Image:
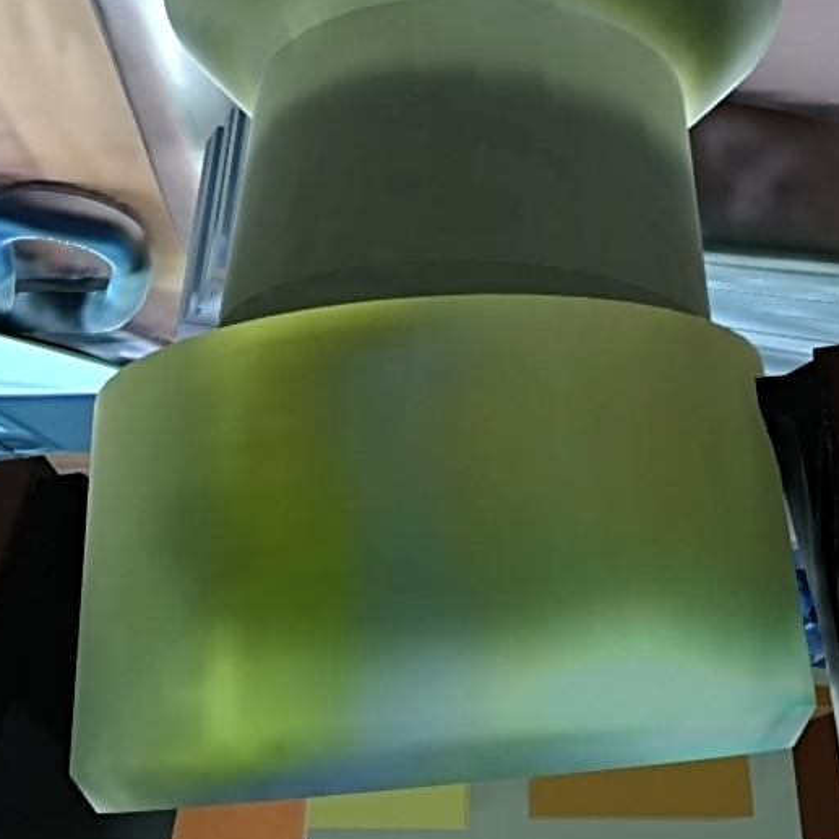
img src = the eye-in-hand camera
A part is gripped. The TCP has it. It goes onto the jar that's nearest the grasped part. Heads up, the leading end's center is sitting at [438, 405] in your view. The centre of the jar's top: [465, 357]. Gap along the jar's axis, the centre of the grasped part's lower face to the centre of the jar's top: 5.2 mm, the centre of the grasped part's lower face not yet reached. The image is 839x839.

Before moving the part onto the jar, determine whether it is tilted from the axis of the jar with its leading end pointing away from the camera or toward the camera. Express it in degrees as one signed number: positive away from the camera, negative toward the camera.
-3
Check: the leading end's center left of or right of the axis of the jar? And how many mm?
left, 1.9 mm
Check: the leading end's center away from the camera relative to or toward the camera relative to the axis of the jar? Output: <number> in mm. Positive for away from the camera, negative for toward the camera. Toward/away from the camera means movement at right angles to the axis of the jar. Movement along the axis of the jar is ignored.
-4.9
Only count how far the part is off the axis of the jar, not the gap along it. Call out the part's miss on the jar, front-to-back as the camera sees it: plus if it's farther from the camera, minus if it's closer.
-4.9 mm
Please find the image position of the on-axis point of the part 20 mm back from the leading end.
[455, 724]
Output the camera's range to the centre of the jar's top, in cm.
9.7 cm
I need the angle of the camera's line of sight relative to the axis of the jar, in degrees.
71°
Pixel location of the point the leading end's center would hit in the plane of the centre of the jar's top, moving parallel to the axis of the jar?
[441, 335]
